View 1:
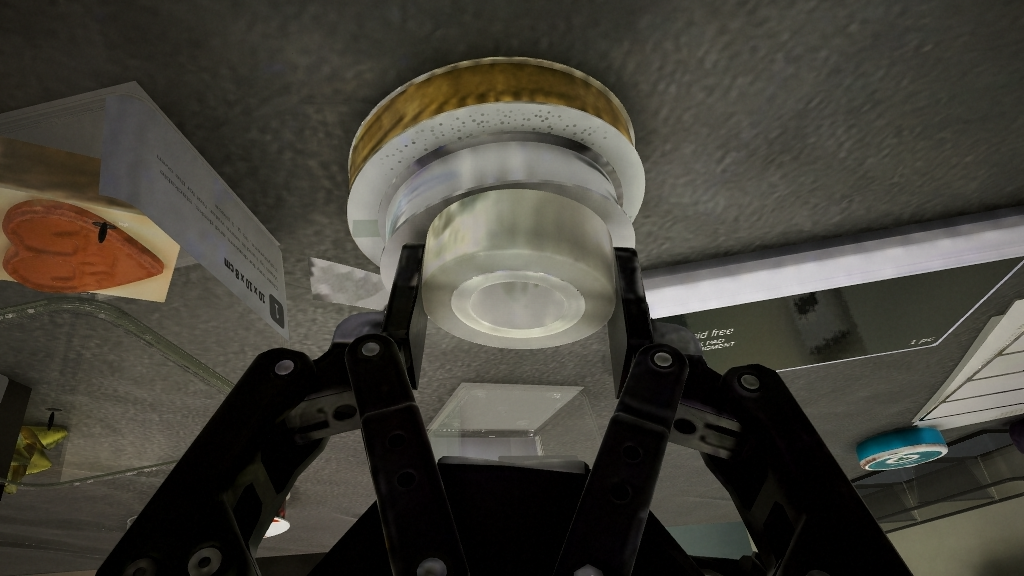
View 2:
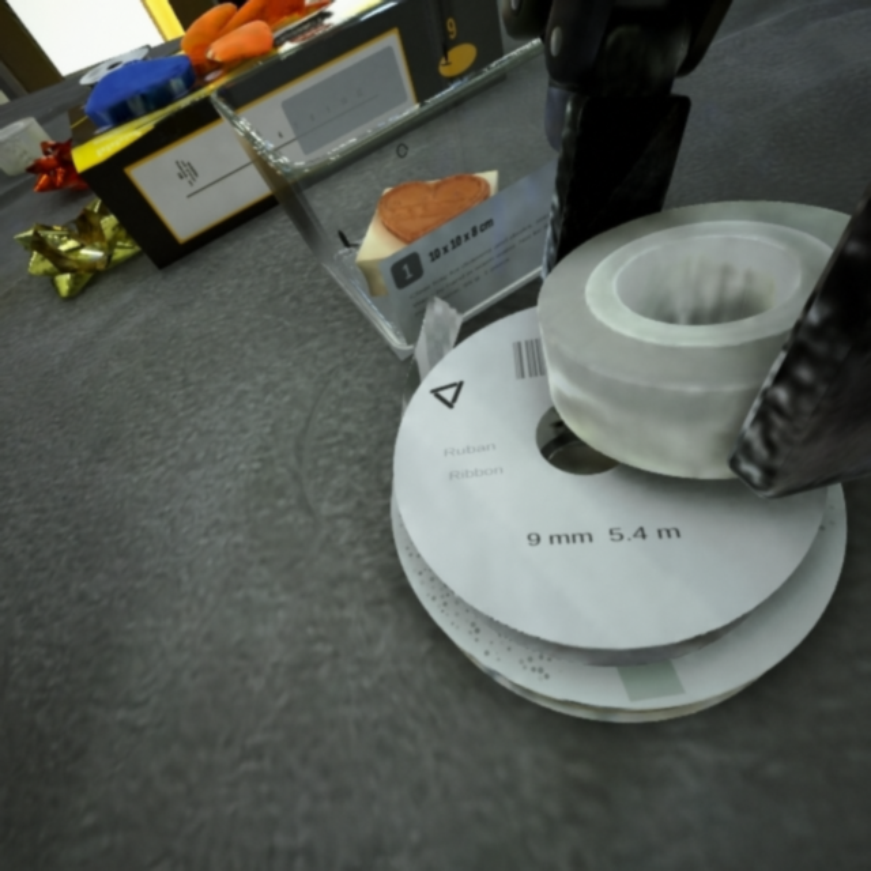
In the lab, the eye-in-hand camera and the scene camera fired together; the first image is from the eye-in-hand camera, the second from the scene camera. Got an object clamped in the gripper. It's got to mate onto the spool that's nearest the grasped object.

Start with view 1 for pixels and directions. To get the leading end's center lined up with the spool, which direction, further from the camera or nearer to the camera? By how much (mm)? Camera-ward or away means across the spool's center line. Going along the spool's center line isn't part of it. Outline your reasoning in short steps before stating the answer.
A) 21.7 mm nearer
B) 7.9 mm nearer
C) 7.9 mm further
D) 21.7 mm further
View 1: leading end at (515, 248), spool at (509, 266)
View 2: leading end at (688, 365), spool at (583, 433)
Let g be the gap along the axis, d the offset away from view 1's camera, and s the offset to the right in view 1
s ≈ 2.7 mm
In view 1 it looks -4.9 mm out along the axis: 0.85 g + 0.53 d = -4.9
In view 2 it looks 19.5 mm across the axis (right is positive): -0.83 d + 0.56 s = 19.5
Solving: g = 7.7 mm, d = -21.7 mm
Answer: D

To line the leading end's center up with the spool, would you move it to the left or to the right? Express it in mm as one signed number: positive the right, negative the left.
-2.7

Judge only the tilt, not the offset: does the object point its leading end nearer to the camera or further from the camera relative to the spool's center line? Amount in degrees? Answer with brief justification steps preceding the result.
If it were straight, the object would be seen about 56° from end-on
It's seen about 55° from end-on
Its rear end leans 56 - 55 = 1° nearer to the camera, so its leading end points further from the camera
Answer: further, 1°

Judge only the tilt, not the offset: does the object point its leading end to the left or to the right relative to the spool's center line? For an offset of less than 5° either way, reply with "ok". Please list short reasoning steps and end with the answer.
Leading end at (515, 248)
10 mm back along its center line: (514, 277)
If it were straight, that would be at (520, 277)
The difference has a component of 5.5 px to the left
At about 3.55 px/mm, that's 5.5 / 3.55 = 1.5 mm
Its rear end leans asin(1.5 / 10) = 9° that way, so its leading end points to the right
Answer: right
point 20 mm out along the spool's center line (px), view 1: (517, 320)
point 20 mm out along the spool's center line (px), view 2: (581, 368)
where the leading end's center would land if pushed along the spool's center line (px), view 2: (682, 391)
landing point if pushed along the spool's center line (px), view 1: (512, 226)
